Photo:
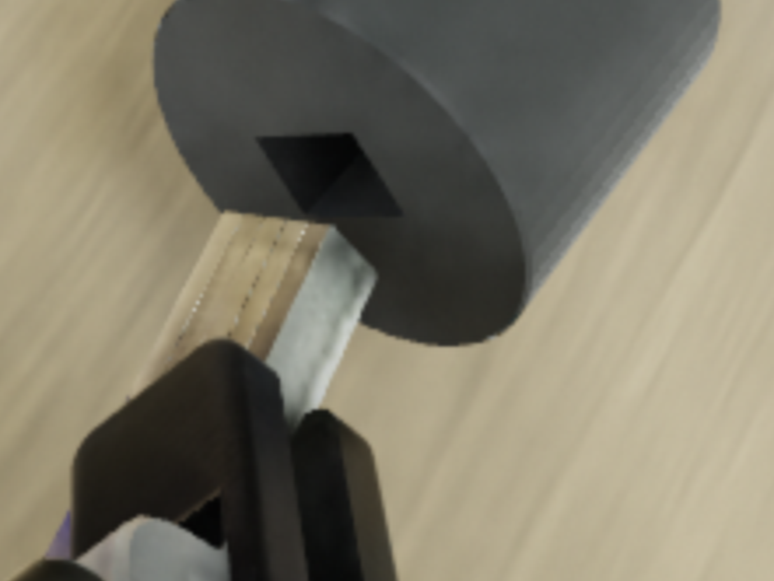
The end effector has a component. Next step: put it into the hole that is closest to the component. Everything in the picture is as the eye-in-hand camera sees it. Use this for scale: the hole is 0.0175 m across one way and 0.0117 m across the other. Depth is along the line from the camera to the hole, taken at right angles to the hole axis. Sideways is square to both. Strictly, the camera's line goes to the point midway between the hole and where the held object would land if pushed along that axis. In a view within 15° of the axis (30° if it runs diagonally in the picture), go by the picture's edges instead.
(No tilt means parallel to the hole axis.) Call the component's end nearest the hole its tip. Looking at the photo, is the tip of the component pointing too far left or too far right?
It's pointing too far left.
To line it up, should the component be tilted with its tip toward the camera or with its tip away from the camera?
Tilt it 5° with its tip away from the camera.
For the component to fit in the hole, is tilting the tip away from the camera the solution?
Yes
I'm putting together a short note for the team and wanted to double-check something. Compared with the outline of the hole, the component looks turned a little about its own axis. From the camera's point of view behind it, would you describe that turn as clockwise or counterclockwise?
Clockwise
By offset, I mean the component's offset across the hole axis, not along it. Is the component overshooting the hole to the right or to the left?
right
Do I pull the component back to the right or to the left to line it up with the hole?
left
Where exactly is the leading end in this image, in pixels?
(301, 240)
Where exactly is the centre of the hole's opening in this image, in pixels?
(327, 176)
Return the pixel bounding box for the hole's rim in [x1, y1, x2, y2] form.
[253, 132, 406, 216]
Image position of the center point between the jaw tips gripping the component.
(228, 441)
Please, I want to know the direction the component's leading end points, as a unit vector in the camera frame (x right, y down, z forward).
[0.40, -0.76, 0.51]
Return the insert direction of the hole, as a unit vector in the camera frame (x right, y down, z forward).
[0.58, -0.56, 0.59]
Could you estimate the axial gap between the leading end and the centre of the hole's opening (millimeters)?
8 mm
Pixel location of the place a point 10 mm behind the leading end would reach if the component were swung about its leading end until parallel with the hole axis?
(244, 303)
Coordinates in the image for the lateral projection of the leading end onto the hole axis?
(283, 224)
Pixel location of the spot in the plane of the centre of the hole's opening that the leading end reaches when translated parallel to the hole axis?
(345, 190)
